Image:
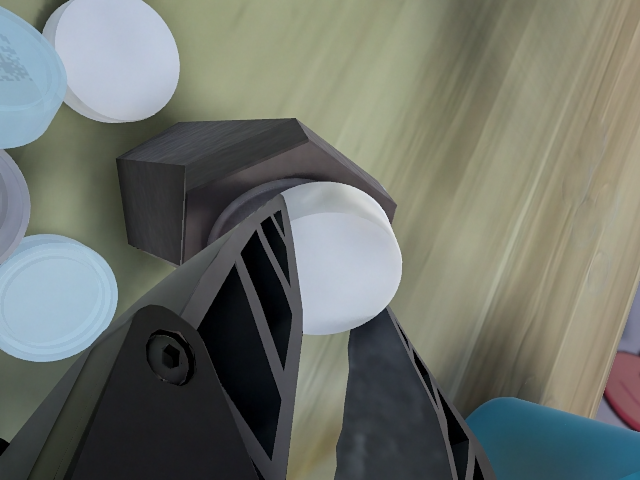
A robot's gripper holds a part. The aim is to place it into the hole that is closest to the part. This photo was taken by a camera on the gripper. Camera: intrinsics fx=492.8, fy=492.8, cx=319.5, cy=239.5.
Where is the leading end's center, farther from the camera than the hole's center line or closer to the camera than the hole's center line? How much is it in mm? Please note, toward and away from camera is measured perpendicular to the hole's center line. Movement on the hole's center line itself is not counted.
2.0 mm closer

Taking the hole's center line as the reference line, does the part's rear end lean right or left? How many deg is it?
8 degrees left

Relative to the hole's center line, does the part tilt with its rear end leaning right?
no

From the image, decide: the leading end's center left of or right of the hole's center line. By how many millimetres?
7.1 mm right

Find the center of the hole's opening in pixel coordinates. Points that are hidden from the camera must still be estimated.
[289, 253]

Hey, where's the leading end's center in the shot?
[319, 245]

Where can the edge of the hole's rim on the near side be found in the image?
[263, 190]

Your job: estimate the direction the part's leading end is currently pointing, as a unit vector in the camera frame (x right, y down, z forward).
[-0.10, -0.56, 0.82]

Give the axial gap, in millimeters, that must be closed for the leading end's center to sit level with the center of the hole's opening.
4.5 mm

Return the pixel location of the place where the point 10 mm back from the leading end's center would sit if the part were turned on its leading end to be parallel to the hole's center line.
[330, 270]

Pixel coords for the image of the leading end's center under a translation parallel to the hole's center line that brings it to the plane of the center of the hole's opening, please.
[315, 235]
